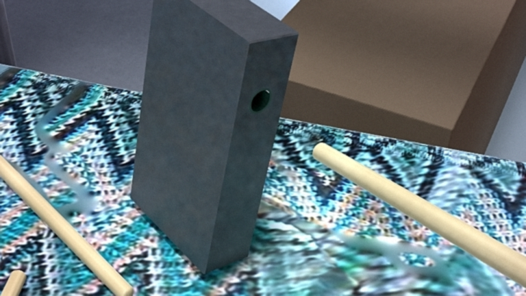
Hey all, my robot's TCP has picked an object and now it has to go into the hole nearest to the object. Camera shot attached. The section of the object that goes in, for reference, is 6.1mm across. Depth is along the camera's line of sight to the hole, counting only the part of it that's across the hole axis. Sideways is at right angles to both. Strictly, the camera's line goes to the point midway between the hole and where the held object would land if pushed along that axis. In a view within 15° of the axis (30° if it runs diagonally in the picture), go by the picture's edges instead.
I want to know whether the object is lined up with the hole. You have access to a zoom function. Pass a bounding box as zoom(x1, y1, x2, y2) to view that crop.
zoom(210, 50, 390, 230)
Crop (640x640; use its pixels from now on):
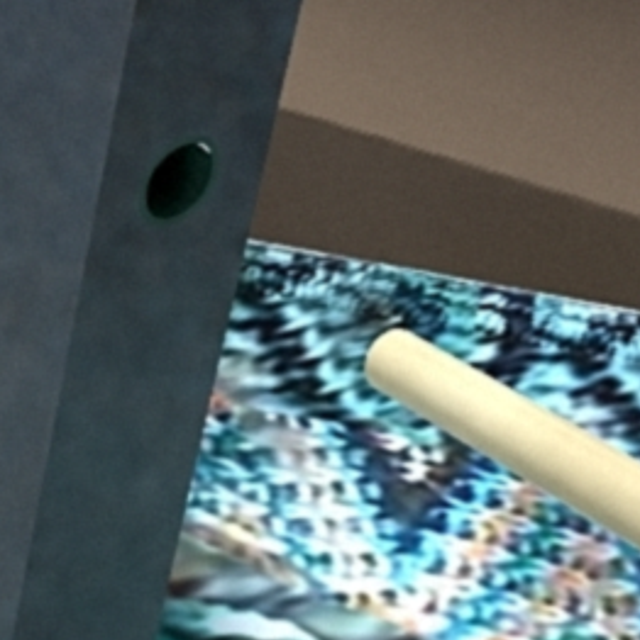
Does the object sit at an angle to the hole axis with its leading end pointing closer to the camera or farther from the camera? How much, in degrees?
Farther, 10.6°
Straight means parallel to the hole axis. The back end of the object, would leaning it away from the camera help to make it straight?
Yes
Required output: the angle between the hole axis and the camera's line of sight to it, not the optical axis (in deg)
52.0°
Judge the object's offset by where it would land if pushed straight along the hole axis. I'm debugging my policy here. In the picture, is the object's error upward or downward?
Downward
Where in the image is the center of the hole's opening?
(179, 181)
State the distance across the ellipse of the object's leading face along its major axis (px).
66 px
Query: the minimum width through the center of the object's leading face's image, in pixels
45 px
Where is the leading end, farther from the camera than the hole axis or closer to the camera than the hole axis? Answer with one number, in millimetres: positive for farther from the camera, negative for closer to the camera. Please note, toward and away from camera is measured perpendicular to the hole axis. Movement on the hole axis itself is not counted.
1.6
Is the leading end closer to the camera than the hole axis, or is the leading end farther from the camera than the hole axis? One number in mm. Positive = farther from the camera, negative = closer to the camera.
1.6
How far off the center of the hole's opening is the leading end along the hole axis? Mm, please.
29.7 mm
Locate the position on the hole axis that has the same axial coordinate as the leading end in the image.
(384, 337)
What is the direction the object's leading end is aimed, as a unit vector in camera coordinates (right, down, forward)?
[-0.58, -0.37, 0.72]
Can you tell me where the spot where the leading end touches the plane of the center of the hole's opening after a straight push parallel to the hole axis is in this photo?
(178, 198)
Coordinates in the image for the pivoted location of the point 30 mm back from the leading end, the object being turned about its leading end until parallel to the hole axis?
(619, 536)
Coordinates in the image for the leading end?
(383, 354)
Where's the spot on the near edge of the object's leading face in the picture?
(364, 341)
